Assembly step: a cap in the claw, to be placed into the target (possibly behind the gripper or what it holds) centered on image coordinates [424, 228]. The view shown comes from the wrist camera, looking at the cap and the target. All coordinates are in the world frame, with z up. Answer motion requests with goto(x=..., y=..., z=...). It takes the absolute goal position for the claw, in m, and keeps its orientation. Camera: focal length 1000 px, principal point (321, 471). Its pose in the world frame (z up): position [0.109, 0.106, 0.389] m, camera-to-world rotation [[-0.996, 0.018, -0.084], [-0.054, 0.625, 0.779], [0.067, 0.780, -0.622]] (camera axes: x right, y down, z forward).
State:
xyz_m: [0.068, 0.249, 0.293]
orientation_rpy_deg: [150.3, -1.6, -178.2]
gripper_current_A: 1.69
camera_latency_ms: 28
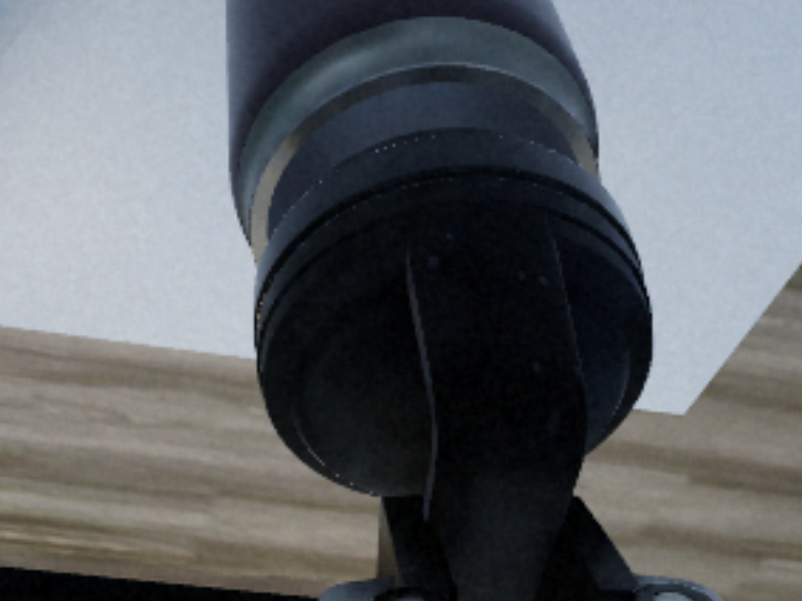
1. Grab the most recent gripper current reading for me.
1.69 A
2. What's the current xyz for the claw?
[0.068, 0.249, 0.293]
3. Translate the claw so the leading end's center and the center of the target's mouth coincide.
goto(x=0.068, y=0.250, z=0.276)
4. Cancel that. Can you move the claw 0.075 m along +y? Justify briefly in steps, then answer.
Now at [0.068, 0.249, 0.293]
Move by [0.000, 0.075, 0.000]
x: 0.068 + 0.000 = 0.068
y: 0.249 + 0.075 = 0.324
z: 0.293 + 0.000 = 0.293
So: goto(x=0.068, y=0.324, z=0.293)
